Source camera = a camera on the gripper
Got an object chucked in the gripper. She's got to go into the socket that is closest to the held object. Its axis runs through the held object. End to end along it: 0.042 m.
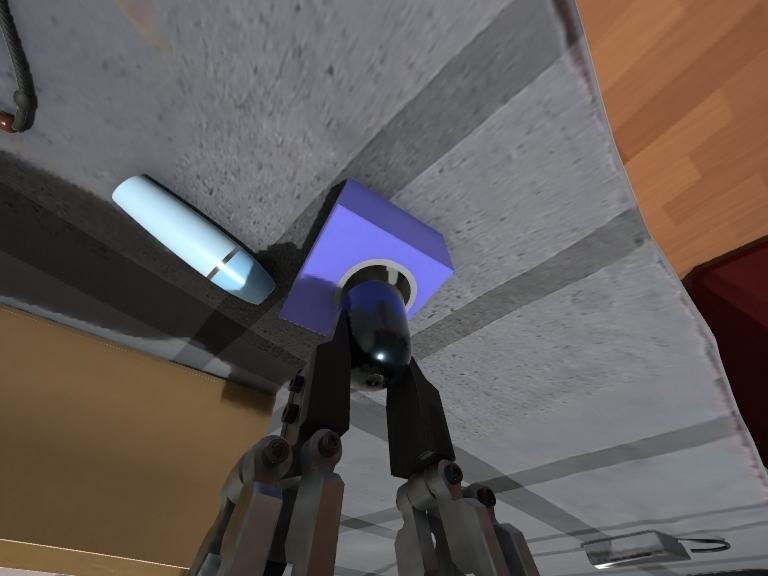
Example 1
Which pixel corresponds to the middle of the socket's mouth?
[375, 296]
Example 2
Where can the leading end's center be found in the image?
[370, 308]
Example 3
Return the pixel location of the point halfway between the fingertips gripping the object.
[367, 324]
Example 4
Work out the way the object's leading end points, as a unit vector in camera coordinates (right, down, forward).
[-0.08, -0.61, 0.79]
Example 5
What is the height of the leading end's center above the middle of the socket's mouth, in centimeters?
0.78 cm
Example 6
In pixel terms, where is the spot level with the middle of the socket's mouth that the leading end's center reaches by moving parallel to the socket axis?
[371, 299]
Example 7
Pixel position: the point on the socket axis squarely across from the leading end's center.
[374, 306]
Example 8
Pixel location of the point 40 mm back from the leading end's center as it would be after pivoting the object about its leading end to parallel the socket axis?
[364, 375]
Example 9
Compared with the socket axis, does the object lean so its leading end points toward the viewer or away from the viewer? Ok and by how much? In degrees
0 degrees
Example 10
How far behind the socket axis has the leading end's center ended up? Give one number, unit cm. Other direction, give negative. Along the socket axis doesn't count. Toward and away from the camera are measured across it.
0.18
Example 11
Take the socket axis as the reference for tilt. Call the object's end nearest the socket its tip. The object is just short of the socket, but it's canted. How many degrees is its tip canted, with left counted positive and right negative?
+6°
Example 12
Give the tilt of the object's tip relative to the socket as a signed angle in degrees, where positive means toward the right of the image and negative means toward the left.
-6°
